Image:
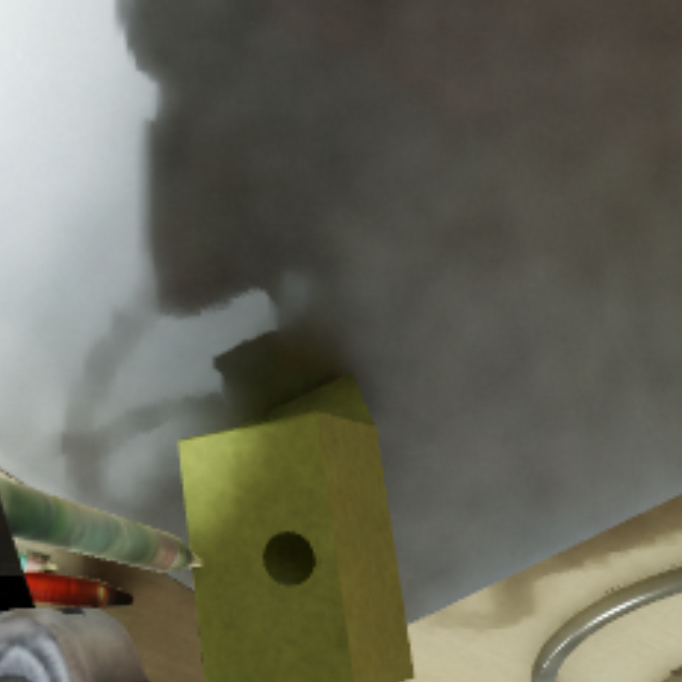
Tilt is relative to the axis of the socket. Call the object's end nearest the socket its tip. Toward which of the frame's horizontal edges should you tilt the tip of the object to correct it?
Toward the top edge

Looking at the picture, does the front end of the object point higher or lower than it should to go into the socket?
lower

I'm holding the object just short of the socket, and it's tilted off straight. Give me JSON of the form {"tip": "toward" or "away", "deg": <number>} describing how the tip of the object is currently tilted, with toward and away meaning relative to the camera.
{"tip": "away", "deg": 7}

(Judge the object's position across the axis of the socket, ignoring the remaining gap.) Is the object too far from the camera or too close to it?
Too far from the camera, by 5.2 mm.

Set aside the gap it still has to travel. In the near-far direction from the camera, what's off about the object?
It's too far from the camera.
